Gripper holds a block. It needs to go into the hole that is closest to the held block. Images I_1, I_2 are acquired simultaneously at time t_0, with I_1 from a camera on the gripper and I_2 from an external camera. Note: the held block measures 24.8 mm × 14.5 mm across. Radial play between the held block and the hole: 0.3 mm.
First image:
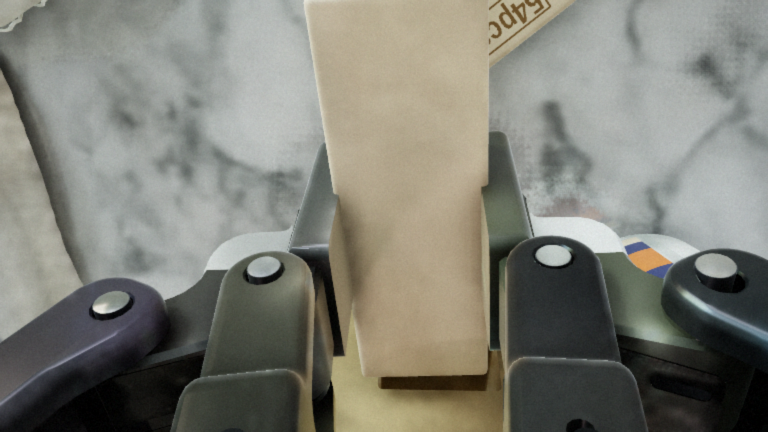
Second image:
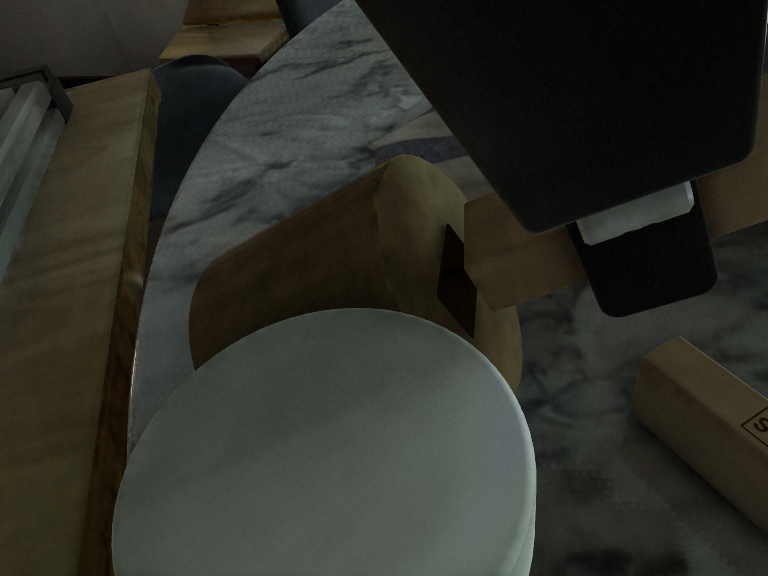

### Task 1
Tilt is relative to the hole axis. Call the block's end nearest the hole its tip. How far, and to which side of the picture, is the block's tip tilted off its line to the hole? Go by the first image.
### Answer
5.1° to the right
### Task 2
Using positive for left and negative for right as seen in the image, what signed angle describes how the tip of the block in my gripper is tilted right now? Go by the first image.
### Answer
-5.1°
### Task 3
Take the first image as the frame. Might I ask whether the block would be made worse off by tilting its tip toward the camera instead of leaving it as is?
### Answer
Yes
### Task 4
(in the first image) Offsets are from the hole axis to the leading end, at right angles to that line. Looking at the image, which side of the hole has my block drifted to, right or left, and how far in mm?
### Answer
Left, 3.1 mm
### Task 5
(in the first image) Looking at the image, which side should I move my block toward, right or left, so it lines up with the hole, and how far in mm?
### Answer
Right, 3.1 mm
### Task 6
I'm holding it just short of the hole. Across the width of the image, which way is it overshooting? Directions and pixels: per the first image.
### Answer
To the left.
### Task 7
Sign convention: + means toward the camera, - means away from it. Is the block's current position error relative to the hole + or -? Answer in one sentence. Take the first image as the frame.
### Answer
The error is +.
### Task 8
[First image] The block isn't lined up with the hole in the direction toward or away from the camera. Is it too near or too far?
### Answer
Too near
